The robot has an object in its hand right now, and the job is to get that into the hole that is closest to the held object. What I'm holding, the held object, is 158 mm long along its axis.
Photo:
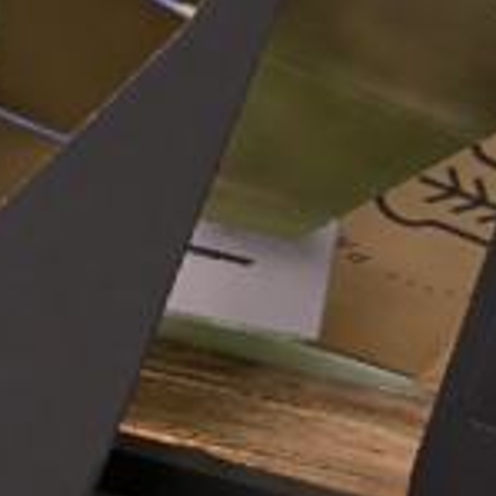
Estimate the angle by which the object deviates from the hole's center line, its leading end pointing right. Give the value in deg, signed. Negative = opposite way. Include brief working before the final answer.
Leading end at (219, 223)
50 mm back along its center line: (264, 183)
If it were straight, that would be at (247, 193)
The difference has a component of 16.5 px right
At about 4.4 px/mm, that's 16.5 / 4.4 = 3.7 mm
Its tail end leans asin(3.7 / 50) = 4° that way, so its leading end points left
Final answer: -4

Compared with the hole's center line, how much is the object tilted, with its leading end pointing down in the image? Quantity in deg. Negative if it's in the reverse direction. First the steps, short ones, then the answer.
Leading end at (219, 223)
50 mm back along its center line: (264, 183)
If it were straight, that would be at (247, 193)
The difference has a component of 10.5 px up in the image
At about 4.38 px/mm, that's 10.5 / 4.38 = 2.4 mm
Its tail end leans asin(2.4 / 50) = 3° that way, so its leading end points down in the image
Final answer: 3

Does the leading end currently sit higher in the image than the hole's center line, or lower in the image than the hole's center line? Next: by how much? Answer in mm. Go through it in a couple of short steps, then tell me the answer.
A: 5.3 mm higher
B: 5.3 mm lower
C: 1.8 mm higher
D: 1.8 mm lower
Leading end at (219, 223), hole at (172, 243)
Gap along the axis ≈ 5.6 mm
Pushed straight in, it lands at (217, 225)
Its miss has a component of 19.0 px up in the image
Scale that way ≈ 3.57 px/mm
Offset = 19.0 / 3.57 = 5.3 mm
Final answer: A

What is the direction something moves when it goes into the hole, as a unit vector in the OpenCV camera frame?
[-0.27, 0.26, 0.93]

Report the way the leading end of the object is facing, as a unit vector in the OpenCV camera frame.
[-0.34, 0.30, 0.89]

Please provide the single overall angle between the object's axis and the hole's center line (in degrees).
5
